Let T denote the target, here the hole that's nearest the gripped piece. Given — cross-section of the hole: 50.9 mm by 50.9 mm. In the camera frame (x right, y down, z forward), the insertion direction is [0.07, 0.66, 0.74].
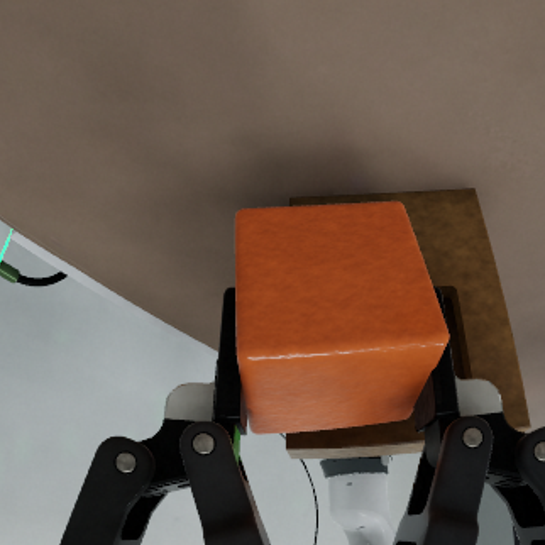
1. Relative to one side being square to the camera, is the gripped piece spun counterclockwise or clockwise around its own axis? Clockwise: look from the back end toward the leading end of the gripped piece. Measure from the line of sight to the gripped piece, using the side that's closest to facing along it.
counterclockwise
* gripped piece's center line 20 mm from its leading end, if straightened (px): (319, 339)
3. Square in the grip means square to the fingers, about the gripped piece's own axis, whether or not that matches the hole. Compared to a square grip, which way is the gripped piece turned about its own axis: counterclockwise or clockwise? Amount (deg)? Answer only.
5 degrees counterclockwise
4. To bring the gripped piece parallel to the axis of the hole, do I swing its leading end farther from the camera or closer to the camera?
farther
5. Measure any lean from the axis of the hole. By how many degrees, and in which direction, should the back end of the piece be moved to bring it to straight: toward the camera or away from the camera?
10°, toward the camera
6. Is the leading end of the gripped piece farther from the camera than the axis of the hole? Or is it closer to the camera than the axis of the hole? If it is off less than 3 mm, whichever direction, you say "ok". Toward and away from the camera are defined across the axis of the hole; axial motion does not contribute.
closer
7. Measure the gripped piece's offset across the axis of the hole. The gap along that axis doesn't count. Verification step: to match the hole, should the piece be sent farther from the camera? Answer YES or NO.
YES
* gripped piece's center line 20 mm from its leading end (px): (326, 330)
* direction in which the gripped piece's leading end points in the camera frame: [-0.03, 0.77, 0.63]
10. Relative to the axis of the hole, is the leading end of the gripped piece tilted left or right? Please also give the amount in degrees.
4 degrees left
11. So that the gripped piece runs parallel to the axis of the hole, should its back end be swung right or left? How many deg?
4 degrees left
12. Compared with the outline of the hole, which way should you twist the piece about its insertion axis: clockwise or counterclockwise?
Twist it clockwise.
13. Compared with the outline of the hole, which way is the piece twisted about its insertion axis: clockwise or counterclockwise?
It's twisted counterclockwise.
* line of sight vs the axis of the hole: 23 degrees
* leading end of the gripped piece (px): (322, 362)
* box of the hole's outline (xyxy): [335, 285, 475, 412]
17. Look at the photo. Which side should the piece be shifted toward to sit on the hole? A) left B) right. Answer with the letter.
B
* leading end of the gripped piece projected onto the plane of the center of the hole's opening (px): (324, 386)
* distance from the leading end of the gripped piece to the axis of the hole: 34 mm
